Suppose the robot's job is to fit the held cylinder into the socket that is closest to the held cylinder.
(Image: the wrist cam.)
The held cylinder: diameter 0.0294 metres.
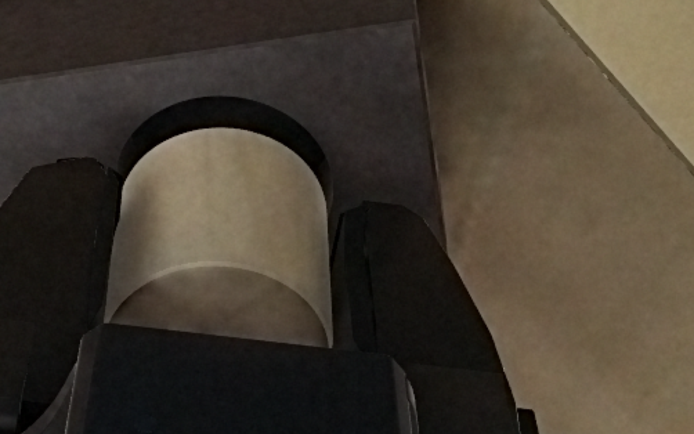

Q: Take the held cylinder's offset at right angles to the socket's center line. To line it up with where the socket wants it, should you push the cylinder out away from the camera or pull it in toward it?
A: Push out

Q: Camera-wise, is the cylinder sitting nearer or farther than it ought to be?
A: nearer

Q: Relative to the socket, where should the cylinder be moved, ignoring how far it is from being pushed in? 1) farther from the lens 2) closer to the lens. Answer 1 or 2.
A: 1

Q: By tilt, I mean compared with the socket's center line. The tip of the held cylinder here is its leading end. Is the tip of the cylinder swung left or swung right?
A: It's swung left.

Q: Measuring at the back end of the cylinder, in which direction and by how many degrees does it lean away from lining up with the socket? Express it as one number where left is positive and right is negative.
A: -2°
